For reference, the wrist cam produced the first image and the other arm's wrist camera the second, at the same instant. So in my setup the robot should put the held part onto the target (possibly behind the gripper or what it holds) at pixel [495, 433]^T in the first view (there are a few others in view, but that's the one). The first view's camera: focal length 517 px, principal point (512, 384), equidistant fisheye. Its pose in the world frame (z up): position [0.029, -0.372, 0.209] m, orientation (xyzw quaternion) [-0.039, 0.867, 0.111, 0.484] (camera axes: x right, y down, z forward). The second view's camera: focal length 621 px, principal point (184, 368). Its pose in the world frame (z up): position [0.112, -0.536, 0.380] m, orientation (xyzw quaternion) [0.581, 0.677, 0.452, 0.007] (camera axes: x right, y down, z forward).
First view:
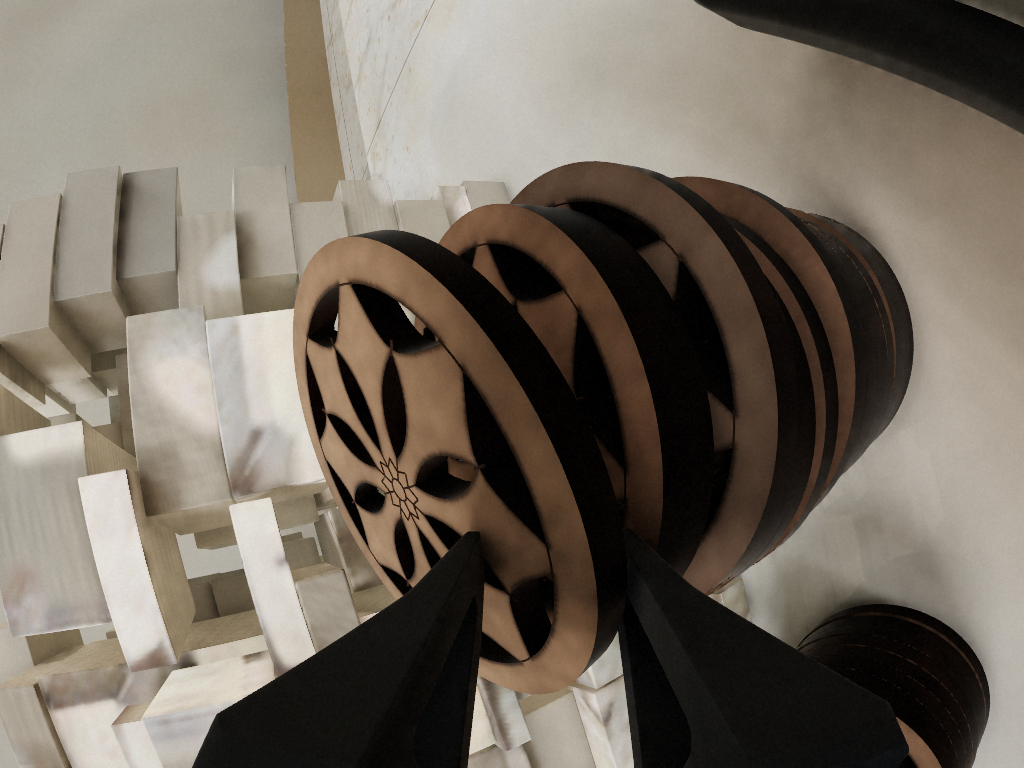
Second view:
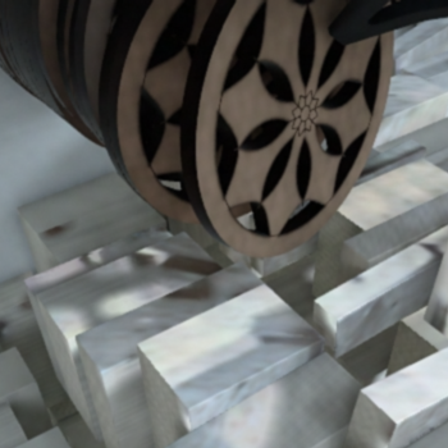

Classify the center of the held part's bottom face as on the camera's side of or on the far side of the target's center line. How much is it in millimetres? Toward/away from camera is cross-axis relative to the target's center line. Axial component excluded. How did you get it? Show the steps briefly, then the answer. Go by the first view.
The first view: leading end at (427, 475), target at (495, 433)
The second view: leading end at (288, 109), target at (243, 96)
Let g be the gap along the axis, d the offset away from the first view's camera, and s the offset downward in the first view
s ≈ 7.5 mm
In the first view it looks 21.4 mm out along the axis: 0.89 g + 0.46 d - 0.01 s = 21.4
In the second view it looks -5.5 mm across the axis (down is positive): 0.82 d - 0.58 s = -5.5
Solving: g = 24.9 mm, d = -1.4 mm
=> Camera's side, 1.4 mm
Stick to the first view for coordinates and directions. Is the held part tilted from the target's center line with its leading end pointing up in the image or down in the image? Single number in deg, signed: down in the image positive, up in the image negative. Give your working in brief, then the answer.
Leading end at (427, 475)
10 mm back along its center line: (398, 490)
If it were straight, that would be at (394, 483)
The difference has a component of 7.5 px down in the image
At about 3.64 px/mm, that's 7.5 / 3.64 = 2.1 mm
Its tail end leans asin(2.1 / 10) = 12° that way, so its leading end points up in the image
=> -12
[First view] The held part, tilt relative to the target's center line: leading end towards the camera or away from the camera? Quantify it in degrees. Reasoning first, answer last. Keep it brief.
If it were straight, the held part would be seen about 71° from end-on
It's seen about 65° from end-on
Its tail end leans 71 - 65 = 6° towards the camera, so its leading end points away from the camera
=> Away, 6°
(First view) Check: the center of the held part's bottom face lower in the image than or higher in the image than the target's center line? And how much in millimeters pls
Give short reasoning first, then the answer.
Leading end at (427, 475), target at (495, 433)
Gap along the axis ≈ 25.0 mm
Pushed straight on, it lands at (503, 456)
Its miss has a component of 24.6 px down in the image
Scale that way ≈ 3.28 px/mm
Offset = 24.6 / 3.28 = 7.5 mm
=> Lower, 7.5 mm
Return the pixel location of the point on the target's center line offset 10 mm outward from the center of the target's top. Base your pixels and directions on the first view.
(466, 439)
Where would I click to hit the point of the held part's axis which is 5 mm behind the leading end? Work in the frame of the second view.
(297, 111)
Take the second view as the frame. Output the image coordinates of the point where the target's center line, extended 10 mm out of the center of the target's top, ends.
(256, 104)
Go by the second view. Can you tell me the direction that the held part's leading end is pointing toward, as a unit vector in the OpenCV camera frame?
[-0.68, -0.44, 0.59]
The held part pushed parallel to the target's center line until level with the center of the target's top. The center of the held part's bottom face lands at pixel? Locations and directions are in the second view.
(256, 90)
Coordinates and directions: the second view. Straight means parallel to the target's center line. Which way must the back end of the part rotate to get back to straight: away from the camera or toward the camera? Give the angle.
Toward the camera, 6°
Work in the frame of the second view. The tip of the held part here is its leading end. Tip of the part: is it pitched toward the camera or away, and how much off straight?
Toward, 6°
